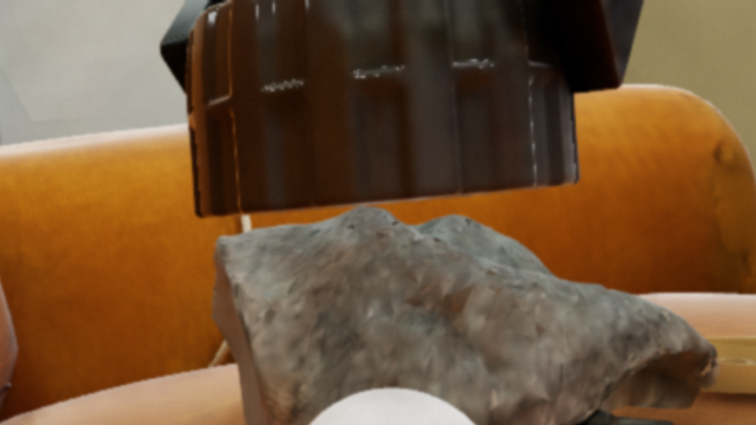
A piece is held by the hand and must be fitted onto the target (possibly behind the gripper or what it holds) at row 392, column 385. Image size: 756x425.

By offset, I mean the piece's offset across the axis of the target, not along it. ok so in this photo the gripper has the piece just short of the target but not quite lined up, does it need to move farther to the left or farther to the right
farther to the left
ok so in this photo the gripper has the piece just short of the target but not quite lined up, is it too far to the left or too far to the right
too far to the right
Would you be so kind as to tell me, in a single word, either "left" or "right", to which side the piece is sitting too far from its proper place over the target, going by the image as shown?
right
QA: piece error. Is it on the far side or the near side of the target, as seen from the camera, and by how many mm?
Far side, 2 mm
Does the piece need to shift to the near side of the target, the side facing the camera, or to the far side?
near
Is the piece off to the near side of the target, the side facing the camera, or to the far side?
far
